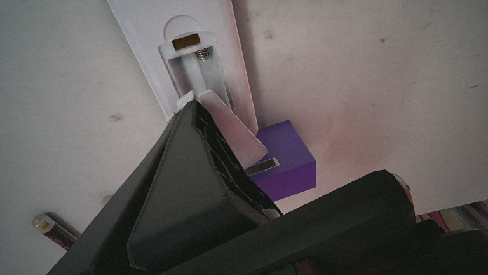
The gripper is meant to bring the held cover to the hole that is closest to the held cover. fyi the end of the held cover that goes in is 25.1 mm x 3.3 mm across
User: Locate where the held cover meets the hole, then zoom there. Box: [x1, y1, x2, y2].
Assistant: [140, 50, 310, 220]
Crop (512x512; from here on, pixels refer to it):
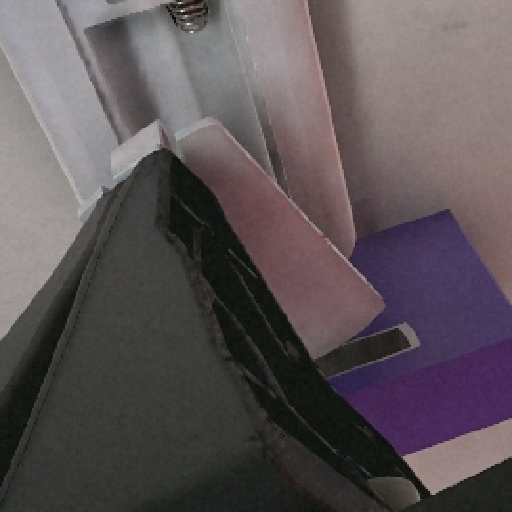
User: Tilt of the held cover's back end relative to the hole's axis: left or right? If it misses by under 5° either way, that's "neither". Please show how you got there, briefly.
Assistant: Leading end at [338, 341]
50 mm back along its center line: [188, 206]
If it were straight, that would be at [285, 136]
The difference has a component of 110.2 px left
At about 6.44 px/mm, that's 110.2 / 6.44 = 17.1 mm
Its back end leans asin(17.1 / 50) = 20° that way, so its leading end points right
So: left
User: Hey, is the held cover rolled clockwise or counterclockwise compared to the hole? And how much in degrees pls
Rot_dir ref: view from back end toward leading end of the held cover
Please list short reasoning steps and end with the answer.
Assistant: Across its leading end, its midline runs from [300, 364] to [376, 317]
Matched to the hole, that would run from [300, 364] to [376, 317]
So it's rolled about 0°
So: 0°
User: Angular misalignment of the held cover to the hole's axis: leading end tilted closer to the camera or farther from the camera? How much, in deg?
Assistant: farther, 8°
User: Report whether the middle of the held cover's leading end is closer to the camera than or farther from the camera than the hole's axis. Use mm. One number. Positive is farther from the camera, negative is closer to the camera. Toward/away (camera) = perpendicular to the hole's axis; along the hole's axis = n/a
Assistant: 0.5
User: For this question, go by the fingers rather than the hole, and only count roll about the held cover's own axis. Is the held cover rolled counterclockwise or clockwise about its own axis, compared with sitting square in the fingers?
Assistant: counterclockwise
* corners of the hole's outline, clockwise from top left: [271, 370], [401, 326], [411, 348], [278, 393]
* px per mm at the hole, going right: 4.9
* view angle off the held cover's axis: 38°
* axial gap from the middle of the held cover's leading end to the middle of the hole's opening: 5.1 mm
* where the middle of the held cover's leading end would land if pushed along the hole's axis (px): [342, 357]
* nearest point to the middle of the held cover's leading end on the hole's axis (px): [336, 343]
